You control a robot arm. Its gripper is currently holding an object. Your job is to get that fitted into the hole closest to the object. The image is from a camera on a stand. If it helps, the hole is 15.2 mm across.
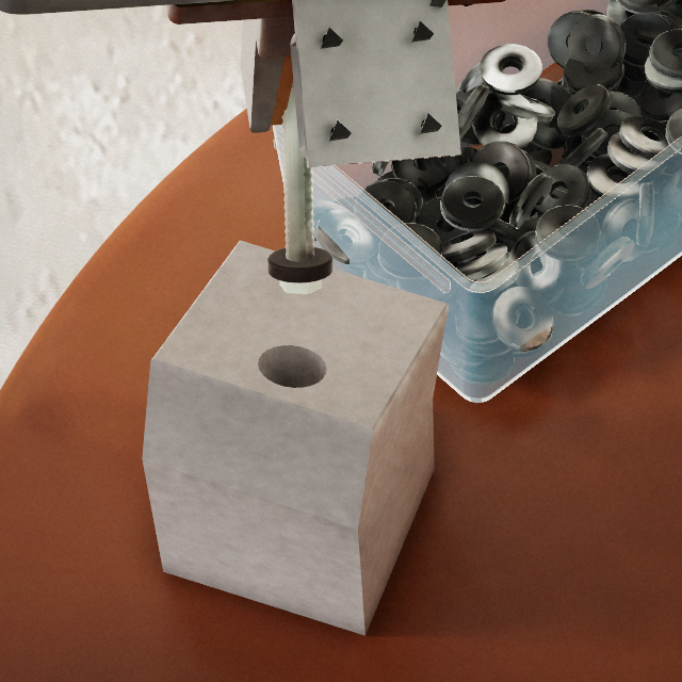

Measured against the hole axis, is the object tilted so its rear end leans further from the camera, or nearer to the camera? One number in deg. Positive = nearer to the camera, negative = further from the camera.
-14
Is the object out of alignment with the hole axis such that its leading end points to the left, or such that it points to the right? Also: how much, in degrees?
8° right
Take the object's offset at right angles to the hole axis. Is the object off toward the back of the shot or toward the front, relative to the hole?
Toward the front
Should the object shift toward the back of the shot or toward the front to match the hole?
Toward the back
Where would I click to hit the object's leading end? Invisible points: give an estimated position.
(300, 287)
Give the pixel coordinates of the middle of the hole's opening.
(292, 366)
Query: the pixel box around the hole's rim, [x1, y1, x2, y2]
[257, 345, 326, 387]
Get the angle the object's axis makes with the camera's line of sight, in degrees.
68
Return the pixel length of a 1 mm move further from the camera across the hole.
2.7
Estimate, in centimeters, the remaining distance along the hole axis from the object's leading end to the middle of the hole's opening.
2.74 cm
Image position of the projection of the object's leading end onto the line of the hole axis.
(305, 265)
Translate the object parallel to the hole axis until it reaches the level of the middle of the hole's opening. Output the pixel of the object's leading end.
(288, 388)
